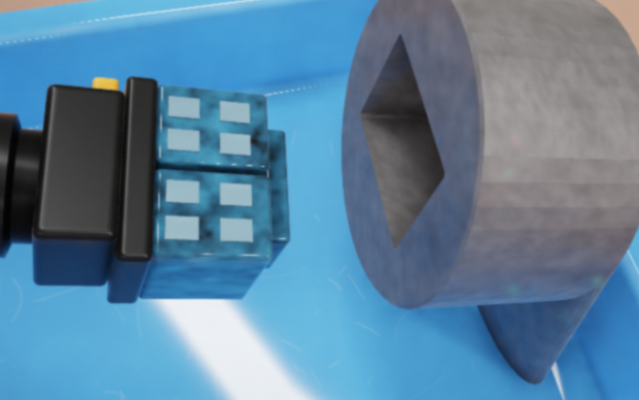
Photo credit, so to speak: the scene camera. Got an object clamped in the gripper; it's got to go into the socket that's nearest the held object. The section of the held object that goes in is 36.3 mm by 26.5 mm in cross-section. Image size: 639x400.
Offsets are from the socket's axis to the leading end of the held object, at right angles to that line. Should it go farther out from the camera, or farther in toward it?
Farther out from the camera, 7.5 mm.
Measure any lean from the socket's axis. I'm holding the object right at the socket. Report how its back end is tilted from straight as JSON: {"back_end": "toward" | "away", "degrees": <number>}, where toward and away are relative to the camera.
{"back_end": "away", "degrees": 2}
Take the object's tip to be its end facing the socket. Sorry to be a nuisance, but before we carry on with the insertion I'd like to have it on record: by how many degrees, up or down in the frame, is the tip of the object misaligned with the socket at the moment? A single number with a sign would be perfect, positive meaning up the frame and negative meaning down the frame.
-3°
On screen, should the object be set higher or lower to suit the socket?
higher
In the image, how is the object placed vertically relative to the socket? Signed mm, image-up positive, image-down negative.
-13.3 mm
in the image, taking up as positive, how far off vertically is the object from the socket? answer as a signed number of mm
-13.3 mm
